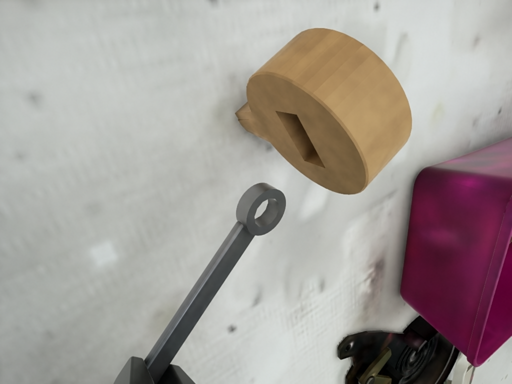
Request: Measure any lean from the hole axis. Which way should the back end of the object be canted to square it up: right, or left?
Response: It should be canted left.
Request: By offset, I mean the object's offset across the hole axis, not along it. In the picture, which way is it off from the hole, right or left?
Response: right
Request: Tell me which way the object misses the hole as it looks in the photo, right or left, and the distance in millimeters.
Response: Right, 5.4 millimeters
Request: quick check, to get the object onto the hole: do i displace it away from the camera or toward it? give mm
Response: toward the camera, 7.6 mm
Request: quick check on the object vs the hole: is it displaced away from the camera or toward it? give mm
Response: away from the camera, 7.6 mm
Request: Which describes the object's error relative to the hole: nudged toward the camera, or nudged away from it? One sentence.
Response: It's nudged away from the camera.
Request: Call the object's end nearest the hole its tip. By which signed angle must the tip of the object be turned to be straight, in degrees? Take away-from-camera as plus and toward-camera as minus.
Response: +9°
